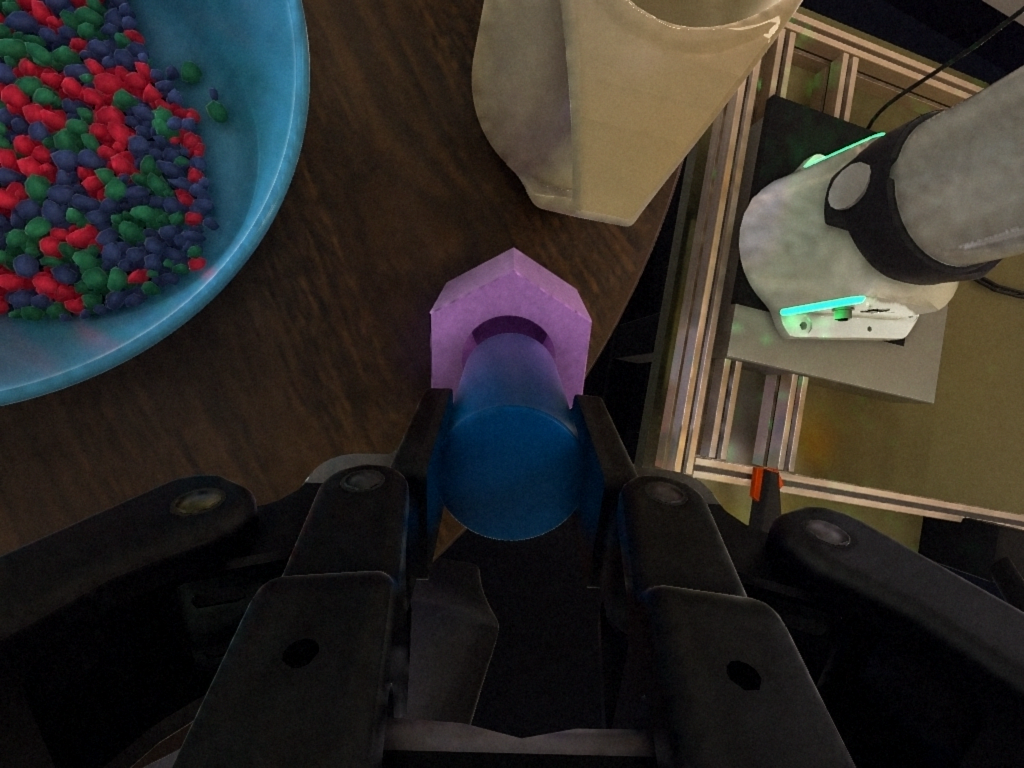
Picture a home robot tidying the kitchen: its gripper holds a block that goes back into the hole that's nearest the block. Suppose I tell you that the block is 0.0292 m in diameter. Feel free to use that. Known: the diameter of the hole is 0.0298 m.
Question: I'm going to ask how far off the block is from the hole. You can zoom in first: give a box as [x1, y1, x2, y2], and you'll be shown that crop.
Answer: [340, 230, 680, 570]
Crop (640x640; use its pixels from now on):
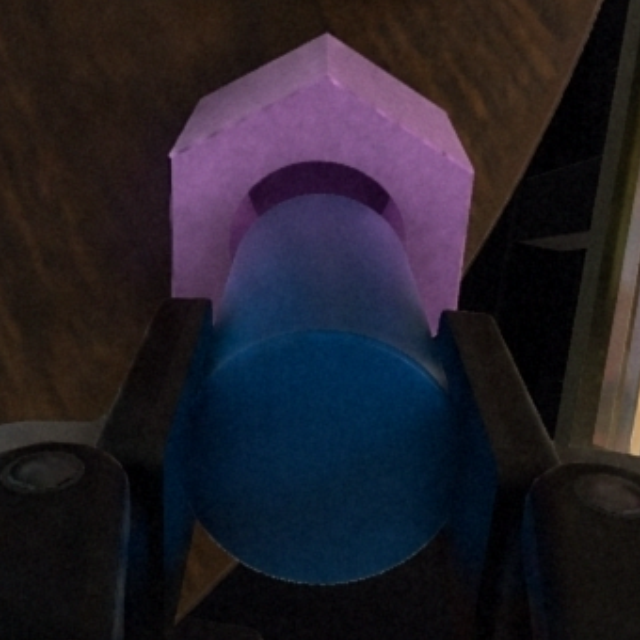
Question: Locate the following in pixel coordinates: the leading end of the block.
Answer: (320, 279)
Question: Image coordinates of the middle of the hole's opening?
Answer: (317, 246)
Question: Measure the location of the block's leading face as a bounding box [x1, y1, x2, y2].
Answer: [232, 193, 408, 360]
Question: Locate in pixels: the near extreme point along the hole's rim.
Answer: (319, 160)
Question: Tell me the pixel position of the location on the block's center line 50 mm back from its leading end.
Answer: (321, 421)
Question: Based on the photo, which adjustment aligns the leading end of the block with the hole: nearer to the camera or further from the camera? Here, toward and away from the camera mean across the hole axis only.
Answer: nearer
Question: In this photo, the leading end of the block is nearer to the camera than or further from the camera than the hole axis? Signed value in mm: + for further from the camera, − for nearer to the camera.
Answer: 3.8
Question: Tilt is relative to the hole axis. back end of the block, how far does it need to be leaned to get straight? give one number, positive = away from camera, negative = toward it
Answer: +6°
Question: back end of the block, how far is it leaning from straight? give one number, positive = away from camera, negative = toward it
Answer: -6°
